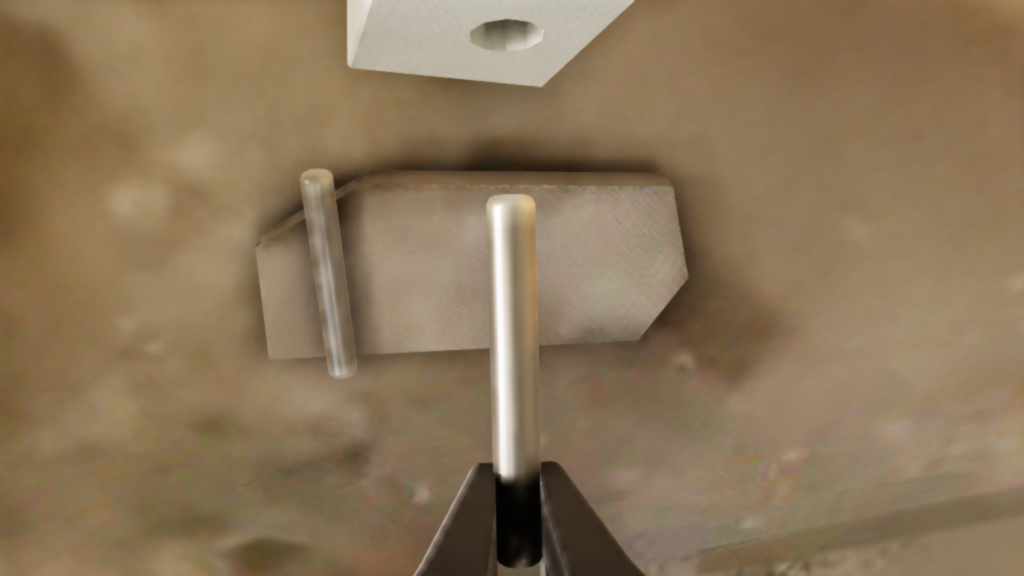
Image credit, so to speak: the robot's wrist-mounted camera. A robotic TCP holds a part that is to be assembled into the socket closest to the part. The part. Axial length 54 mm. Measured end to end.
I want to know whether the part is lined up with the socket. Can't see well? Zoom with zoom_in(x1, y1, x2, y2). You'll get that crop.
zoom_in(260, 0, 740, 480)
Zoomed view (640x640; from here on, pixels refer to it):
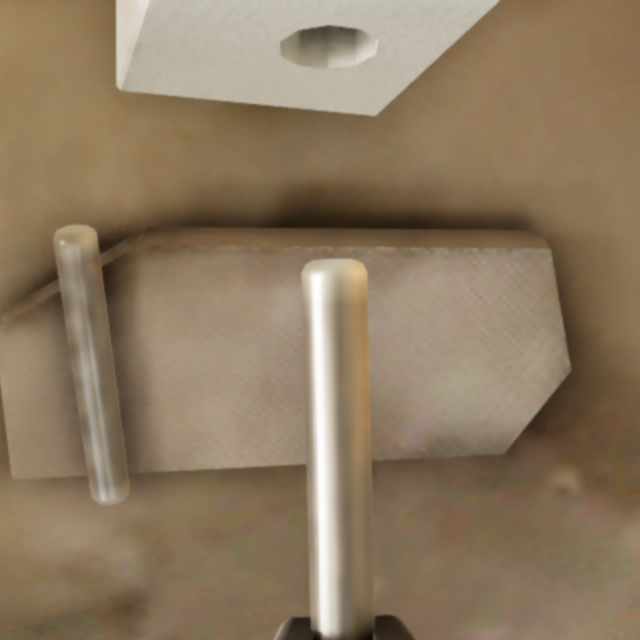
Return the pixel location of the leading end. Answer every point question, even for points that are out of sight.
(333, 260)
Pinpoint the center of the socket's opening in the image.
(328, 48)
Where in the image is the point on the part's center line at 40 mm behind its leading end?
(342, 625)
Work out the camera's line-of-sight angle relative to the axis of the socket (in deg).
67 degrees
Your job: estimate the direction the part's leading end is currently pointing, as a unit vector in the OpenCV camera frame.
[-0.02, -1.00, -0.06]
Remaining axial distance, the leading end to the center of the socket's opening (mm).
23 mm
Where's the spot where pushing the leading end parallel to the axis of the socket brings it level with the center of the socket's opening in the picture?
(328, 55)
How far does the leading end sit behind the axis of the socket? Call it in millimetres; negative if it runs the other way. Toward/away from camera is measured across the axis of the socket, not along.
2
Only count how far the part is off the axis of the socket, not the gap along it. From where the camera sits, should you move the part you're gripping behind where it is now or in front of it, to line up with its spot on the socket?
In front
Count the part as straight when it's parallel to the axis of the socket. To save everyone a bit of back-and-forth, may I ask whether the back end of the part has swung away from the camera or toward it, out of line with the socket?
Away
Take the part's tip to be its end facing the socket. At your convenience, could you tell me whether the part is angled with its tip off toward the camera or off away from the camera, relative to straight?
Toward
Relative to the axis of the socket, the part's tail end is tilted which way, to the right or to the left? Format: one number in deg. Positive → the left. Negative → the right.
0
